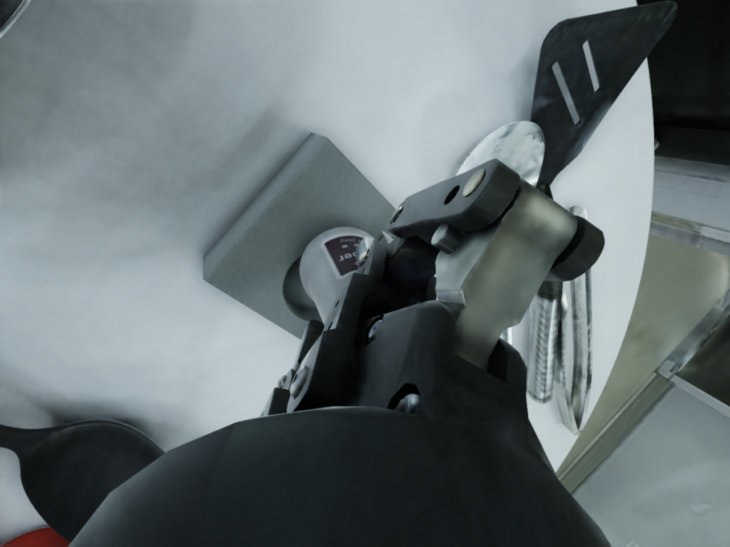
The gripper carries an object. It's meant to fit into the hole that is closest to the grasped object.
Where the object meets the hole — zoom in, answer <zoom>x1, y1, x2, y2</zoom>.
<zoom>240, 110, 470, 340</zoom>
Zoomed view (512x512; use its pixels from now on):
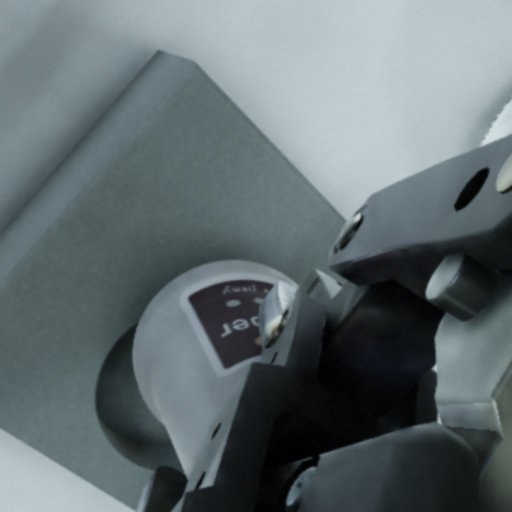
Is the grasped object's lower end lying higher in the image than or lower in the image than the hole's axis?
Higher
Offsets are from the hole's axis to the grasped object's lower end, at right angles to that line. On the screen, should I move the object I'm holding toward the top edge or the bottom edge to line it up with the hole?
bottom
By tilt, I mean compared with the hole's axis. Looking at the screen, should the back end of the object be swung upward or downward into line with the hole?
upward
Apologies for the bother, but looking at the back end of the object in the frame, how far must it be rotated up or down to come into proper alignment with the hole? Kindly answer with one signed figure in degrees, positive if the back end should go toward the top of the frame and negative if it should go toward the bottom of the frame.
+3°
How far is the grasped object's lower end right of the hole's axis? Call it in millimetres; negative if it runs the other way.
7.6
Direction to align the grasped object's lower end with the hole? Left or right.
Left
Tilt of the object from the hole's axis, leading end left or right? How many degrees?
Right, 6 degrees
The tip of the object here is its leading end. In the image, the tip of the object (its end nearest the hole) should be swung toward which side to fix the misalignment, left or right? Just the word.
left
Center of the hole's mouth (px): [188, 391]
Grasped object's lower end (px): [227, 348]
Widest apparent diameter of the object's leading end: 189 px
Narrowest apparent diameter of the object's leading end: 168 px
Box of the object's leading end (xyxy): [131, 258, 317, 430]
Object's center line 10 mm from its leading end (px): [236, 367]
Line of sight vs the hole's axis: 30 degrees
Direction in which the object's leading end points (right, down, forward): [-0.26, -0.44, 0.86]
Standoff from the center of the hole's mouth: 9.6 mm
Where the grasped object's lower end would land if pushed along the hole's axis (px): [215, 334]
